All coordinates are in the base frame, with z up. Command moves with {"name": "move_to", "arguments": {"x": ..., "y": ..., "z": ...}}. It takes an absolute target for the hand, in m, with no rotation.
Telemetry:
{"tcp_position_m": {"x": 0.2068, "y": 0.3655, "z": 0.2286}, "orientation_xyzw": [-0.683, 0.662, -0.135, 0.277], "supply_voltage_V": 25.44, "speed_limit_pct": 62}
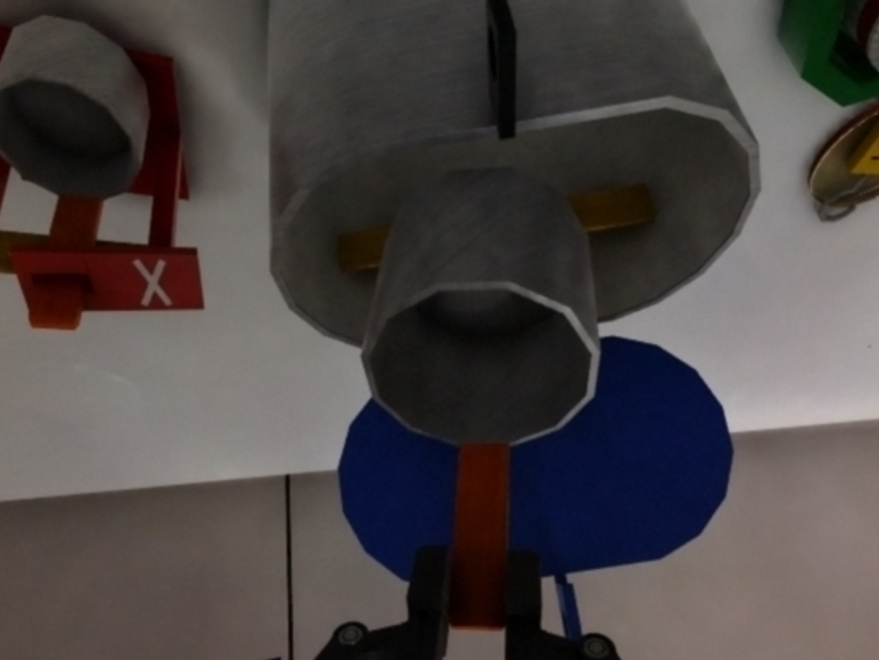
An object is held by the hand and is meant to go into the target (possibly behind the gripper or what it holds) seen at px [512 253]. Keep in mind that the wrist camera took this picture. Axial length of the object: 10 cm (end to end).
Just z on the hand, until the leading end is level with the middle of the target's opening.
{"name": "move_to", "arguments": {"x": 0.2068, "y": 0.3655, "z": 0.2182}}

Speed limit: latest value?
62%
